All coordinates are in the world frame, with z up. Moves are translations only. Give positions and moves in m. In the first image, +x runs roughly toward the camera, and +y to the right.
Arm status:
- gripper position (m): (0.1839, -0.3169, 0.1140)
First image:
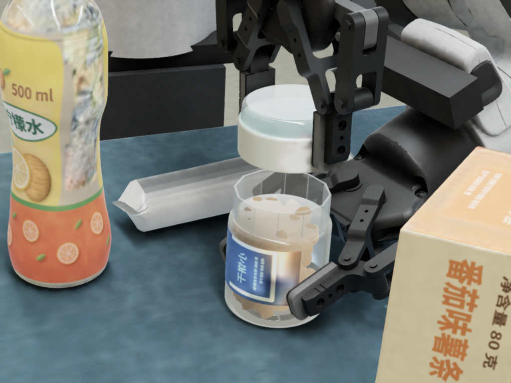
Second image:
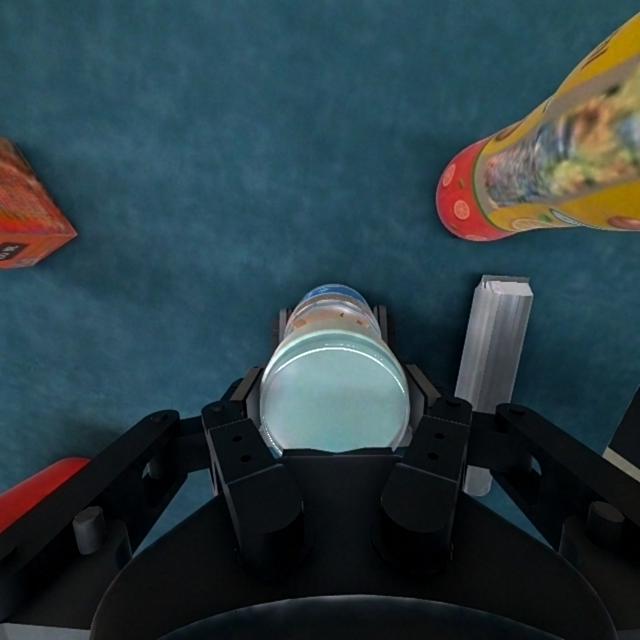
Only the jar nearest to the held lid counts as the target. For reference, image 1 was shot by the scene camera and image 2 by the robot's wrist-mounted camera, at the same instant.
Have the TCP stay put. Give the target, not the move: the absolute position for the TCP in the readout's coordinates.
(0.1839, -0.3169, 0.1140)
